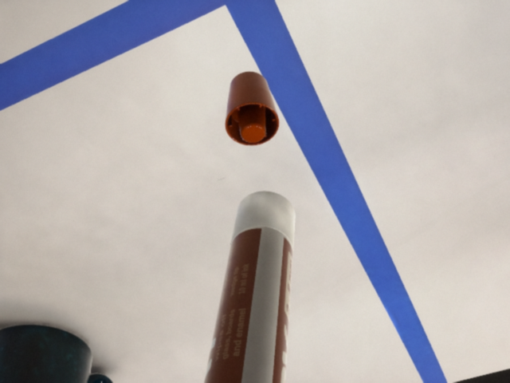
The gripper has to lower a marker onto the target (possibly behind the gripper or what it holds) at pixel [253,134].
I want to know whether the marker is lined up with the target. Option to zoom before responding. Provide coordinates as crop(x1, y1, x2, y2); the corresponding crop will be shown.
crop(150, 110, 370, 330)
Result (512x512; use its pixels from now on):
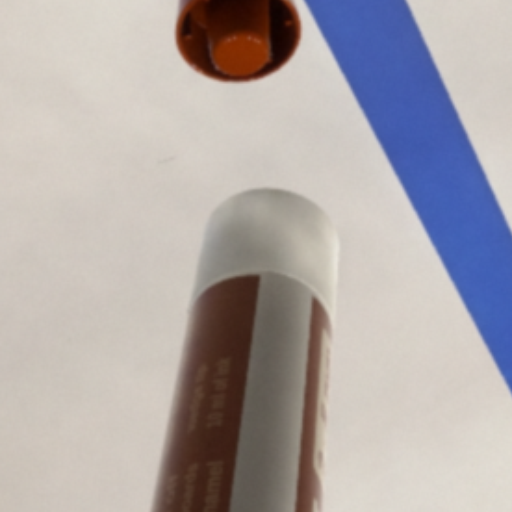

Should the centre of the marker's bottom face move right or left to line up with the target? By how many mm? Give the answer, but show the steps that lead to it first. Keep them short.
Leading end at x=270, y=242, target at x=240, y=56
Gap along the axis ≈ 35.6 mm
Pushed straight on, it lands at x=253, y=67
Its miss has a component of 12.0 px right
Scale that way ≈ 6.7 px/mm
Offset = 12.0 / 6.7 = 1.8 mm
Final answer: 1.8 mm left

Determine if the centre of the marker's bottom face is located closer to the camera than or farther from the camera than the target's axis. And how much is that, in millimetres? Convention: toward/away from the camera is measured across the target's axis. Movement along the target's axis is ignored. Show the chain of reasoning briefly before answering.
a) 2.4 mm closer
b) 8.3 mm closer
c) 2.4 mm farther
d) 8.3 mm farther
Leading end at x=270, y=242, target at x=240, y=56
Gap along the axis ≈ 35.6 mm
Pushed straight on, it lands at x=253, y=67
Its miss has a component of 12.6 px farther from the camera
Scale that way ≈ 5.21 px/mm
Offset = 12.6 / 5.21 = 2.4 mm
Final answer: c

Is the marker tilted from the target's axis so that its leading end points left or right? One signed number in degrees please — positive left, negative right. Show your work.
Leading end at x=270, y=242
30 mm back along its center line: x=249, y=407
If it were straight, that would be at x=289, y=434
The difference has a component of 37.1 px left
At about 8.86 px/mm, that's 37.1 / 8.86 = 4.2 mm
Its rear end leans asin(4.2 / 30) = 8° that way, so its leading end points right
Final answer: -8

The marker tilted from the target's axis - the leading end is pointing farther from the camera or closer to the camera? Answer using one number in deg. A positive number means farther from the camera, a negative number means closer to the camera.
9

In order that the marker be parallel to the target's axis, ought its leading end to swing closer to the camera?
yes

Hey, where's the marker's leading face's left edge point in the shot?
x=203, y=242

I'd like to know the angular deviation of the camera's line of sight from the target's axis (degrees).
39

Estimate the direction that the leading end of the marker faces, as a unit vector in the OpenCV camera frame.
[0.09, -0.58, 0.81]

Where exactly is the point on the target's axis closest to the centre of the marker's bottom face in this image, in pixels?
x=255, y=230

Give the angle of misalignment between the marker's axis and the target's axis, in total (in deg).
12
